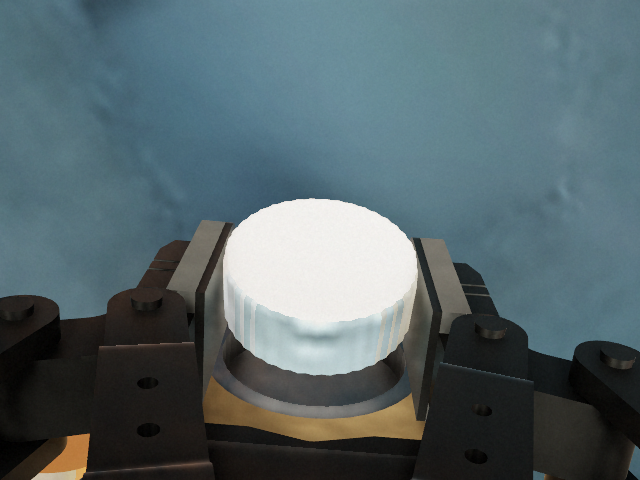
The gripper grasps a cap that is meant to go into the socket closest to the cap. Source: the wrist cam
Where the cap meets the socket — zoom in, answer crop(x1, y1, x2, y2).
crop(150, 120, 510, 480)
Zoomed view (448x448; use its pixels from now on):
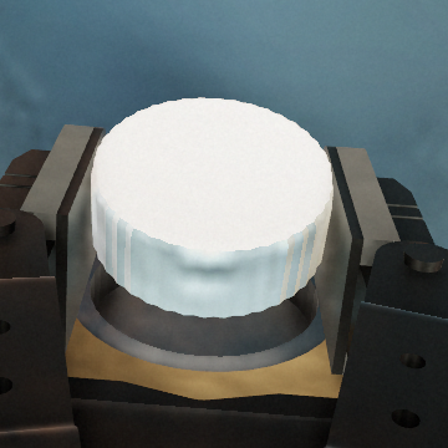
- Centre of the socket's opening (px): [204, 288]
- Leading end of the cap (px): [208, 229]
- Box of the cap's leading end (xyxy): [92, 156, 324, 318]
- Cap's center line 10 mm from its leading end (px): [212, 184]
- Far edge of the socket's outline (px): [208, 235]
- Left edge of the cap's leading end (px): [92, 220]
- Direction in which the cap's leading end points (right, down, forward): [-0.06, 0.78, 0.62]
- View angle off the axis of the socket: 59°
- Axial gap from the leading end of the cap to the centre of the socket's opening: 18 mm
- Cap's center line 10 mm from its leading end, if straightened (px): [213, 175]
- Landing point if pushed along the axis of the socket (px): [201, 322]

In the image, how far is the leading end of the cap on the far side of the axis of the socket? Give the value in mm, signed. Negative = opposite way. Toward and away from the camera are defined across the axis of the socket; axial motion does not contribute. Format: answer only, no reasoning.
-12

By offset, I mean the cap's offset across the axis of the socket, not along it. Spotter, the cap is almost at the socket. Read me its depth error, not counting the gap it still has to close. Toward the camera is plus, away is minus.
+12 mm

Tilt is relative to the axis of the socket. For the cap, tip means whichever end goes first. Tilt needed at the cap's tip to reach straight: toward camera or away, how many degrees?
Toward, 16°
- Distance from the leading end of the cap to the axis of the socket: 12 mm
